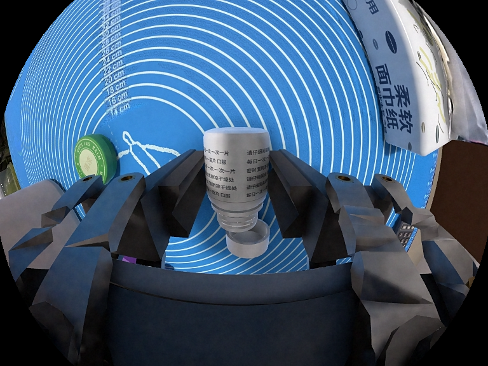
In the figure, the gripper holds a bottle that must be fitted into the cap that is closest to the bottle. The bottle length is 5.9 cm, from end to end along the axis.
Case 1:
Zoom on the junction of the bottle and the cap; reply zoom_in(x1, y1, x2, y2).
zoom_in(150, 50, 370, 270)
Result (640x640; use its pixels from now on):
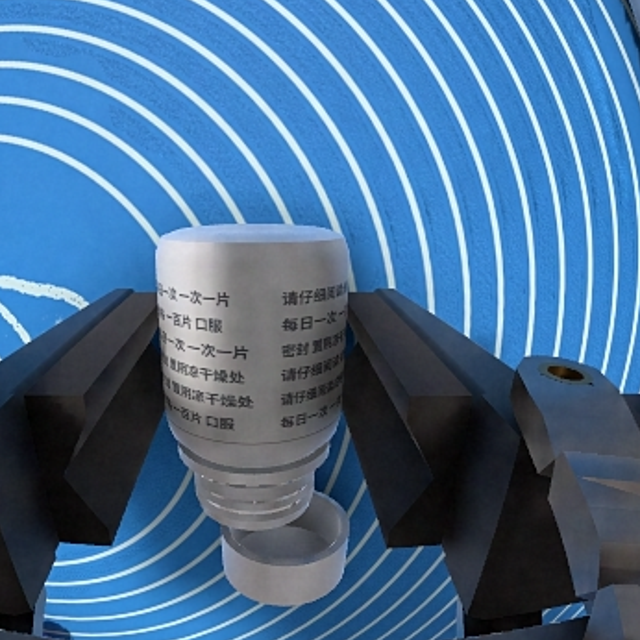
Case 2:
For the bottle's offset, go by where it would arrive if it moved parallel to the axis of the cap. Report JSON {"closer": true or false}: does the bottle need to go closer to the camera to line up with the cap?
{"closer": false}
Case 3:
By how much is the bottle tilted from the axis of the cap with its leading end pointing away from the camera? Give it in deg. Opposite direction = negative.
-1
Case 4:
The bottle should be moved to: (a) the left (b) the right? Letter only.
b
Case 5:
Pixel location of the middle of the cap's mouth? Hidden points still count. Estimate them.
(285, 520)
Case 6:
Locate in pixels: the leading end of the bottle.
(254, 497)
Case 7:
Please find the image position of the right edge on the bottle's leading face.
(309, 497)
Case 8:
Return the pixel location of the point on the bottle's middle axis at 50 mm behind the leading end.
(252, 274)
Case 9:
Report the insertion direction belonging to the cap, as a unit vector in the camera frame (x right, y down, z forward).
[-0.01, 0.92, 0.40]
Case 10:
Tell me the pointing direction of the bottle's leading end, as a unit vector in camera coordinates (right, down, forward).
[-0.01, 0.93, 0.38]
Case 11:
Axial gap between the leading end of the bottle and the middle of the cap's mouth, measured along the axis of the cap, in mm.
10.1 mm
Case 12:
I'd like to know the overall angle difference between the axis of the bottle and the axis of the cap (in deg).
1 degree
